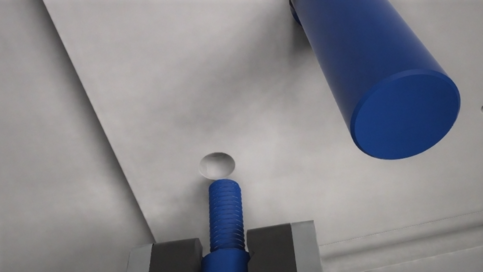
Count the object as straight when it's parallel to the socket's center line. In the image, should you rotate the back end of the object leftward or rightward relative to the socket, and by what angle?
Rightward, 3°

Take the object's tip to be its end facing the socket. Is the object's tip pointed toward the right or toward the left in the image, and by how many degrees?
Toward the right, 3°

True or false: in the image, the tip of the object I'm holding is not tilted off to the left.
True

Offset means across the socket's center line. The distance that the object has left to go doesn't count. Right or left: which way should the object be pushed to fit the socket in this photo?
It should be pushed to the left.

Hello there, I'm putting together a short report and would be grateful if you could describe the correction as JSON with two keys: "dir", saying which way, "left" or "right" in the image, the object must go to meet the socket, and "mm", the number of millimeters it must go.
{"dir": "left", "mm": 1.2}

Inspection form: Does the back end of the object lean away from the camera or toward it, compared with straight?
The back end leans 9° away from the camera.

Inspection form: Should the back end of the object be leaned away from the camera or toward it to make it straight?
The back end should be leaned 9° toward the camera.

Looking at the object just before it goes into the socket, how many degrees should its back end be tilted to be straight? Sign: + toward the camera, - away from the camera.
+9°

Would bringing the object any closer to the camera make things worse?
No
